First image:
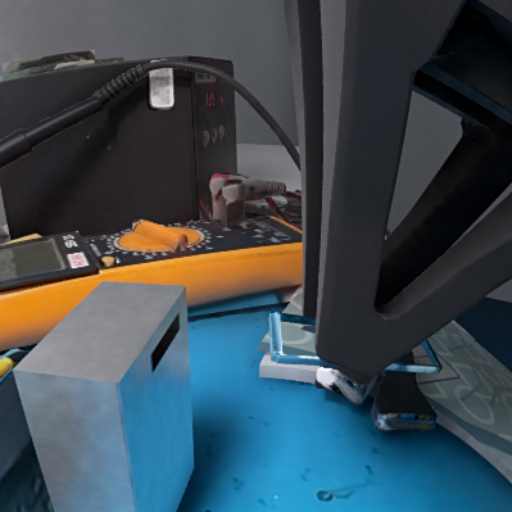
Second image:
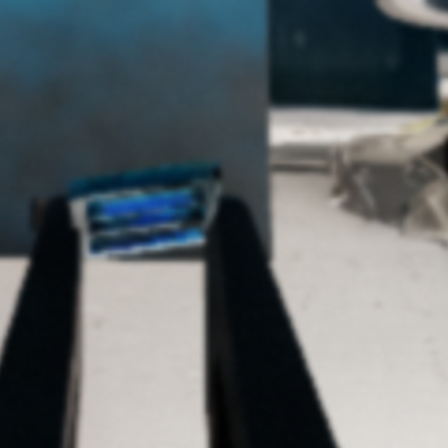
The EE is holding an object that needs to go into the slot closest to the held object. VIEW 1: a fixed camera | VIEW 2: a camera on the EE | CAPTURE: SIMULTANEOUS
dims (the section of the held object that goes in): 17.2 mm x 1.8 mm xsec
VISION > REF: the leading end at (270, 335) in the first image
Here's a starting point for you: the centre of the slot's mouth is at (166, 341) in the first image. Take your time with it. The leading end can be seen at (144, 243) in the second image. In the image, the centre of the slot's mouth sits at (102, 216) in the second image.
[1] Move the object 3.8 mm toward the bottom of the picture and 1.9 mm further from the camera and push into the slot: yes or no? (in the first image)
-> No. Swing the object's rear end 12.9 degrees nearer to the camera, pivoting on its leading end. Turn it 6.9 degrees clockwise, as seen from its rear end. Then make that move, and guide it straight in.
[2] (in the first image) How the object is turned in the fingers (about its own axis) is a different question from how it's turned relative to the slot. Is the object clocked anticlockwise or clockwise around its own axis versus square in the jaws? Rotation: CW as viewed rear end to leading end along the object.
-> Anticlockwise
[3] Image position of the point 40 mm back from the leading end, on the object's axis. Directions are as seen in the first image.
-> (435, 362)
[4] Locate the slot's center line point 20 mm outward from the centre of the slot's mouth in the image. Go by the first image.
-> (251, 350)
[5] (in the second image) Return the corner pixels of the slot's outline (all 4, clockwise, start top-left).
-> (36, 199), (166, 202), (166, 233), (35, 231)
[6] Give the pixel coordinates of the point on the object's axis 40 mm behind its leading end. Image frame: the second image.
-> (185, 174)
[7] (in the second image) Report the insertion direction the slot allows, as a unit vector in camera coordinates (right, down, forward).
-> [-0.25, 0.21, 0.94]
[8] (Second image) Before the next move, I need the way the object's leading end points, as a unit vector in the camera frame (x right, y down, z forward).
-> [-0.07, 0.35, 0.94]
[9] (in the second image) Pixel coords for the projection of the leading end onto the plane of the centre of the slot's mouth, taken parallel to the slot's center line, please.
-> (100, 245)
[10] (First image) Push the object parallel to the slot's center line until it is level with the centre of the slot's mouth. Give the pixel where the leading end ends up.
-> (165, 324)
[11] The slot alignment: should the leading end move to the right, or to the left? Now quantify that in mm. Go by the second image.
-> Right, 0.3 mm
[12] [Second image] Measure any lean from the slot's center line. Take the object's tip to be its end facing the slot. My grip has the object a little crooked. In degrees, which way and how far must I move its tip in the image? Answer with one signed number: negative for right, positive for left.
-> 10.3°
